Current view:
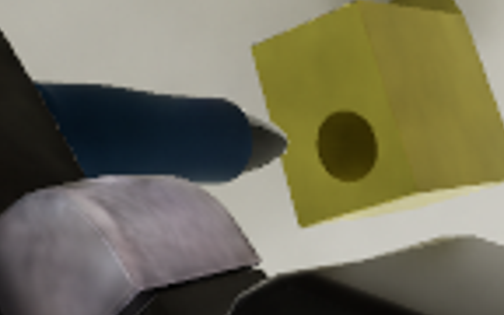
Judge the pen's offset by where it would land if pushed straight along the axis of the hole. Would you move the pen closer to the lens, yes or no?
No
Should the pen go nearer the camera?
No
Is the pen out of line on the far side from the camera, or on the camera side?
On the camera side, 5.9 mm.
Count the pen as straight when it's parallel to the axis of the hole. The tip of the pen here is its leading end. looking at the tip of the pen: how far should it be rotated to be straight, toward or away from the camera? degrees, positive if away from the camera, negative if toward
-3°
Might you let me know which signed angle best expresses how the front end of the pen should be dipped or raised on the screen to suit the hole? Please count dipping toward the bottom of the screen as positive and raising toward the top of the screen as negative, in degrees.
-3°
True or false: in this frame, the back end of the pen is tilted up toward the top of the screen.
True
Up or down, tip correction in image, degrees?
Up 3°
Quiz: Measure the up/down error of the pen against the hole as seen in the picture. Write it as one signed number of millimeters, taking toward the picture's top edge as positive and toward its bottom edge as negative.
+1.1 mm
